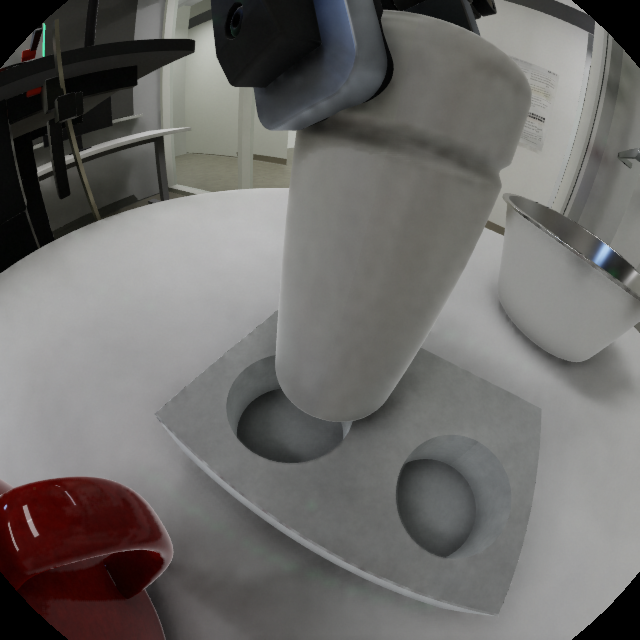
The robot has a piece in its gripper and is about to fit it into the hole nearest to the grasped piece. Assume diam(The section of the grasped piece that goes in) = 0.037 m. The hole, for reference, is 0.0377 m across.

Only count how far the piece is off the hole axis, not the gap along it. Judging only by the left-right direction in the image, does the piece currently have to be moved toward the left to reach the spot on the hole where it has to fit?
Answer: Yes

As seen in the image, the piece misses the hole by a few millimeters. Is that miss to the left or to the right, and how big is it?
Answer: To the right, 12.0 mm

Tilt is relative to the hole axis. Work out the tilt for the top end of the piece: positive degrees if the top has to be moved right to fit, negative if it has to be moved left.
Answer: -4°

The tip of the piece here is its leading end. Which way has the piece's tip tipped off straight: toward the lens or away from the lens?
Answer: Away from the lens, by 2°.

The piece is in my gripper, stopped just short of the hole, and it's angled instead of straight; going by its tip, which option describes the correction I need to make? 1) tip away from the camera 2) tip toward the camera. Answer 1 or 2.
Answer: 2

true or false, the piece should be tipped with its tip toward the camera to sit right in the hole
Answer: true

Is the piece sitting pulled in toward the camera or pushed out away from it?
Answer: Pushed out away from the camera, 12.2 mm.
